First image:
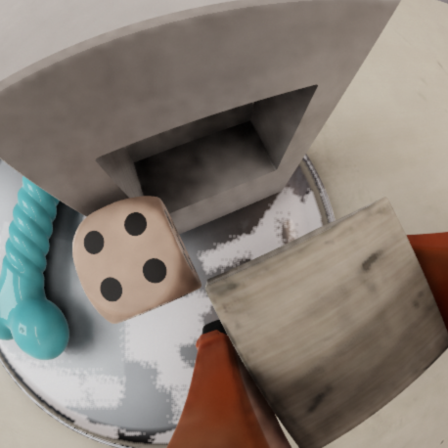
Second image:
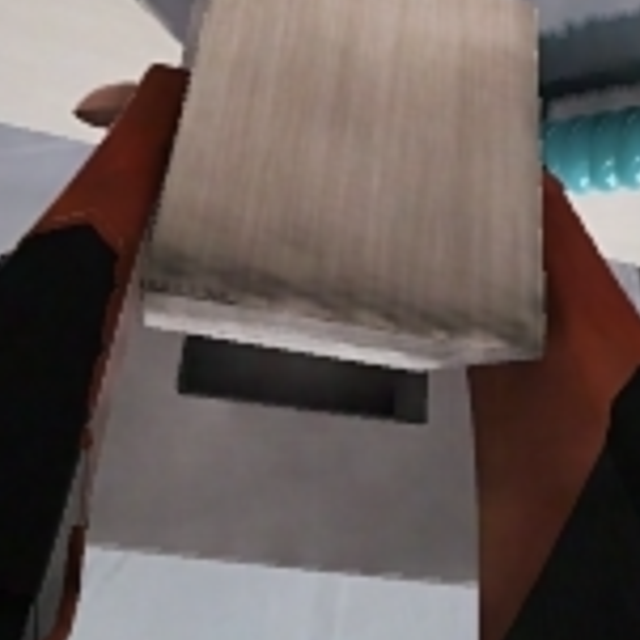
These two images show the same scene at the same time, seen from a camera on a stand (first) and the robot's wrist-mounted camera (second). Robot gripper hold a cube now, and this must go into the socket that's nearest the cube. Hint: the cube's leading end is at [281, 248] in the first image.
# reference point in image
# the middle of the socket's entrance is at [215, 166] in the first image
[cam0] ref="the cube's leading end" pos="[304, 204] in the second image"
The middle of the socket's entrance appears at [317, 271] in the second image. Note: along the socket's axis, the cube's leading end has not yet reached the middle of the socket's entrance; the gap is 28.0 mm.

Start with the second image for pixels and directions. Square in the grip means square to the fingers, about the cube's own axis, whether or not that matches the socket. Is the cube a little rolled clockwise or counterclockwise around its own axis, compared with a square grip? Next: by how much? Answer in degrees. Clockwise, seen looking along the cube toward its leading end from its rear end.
1° clockwise
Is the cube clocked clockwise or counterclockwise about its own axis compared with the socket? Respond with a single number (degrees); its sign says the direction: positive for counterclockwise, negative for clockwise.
-2
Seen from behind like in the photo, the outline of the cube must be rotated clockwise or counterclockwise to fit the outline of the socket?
counterclockwise
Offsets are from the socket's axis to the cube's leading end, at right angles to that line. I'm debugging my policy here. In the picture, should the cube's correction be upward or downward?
Downward
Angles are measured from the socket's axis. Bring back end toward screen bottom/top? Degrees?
Toward screen bottom, 3°
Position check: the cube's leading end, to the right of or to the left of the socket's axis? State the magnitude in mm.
7.6 mm left
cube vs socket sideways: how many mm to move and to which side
7.6 mm, right
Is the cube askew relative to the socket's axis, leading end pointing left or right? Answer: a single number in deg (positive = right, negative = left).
-1
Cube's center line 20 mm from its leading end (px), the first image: [310, 307]
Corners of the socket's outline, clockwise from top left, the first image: [93, 159], [318, 83], [276, 170], [152, 220]
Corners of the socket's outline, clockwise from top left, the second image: [221, 135], [436, 170], [426, 425], [174, 393]
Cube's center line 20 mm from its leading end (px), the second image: [326, 176]
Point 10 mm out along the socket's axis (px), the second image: [326, 266]
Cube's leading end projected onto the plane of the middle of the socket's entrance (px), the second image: [283, 227]
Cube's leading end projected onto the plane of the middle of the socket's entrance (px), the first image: [240, 167]
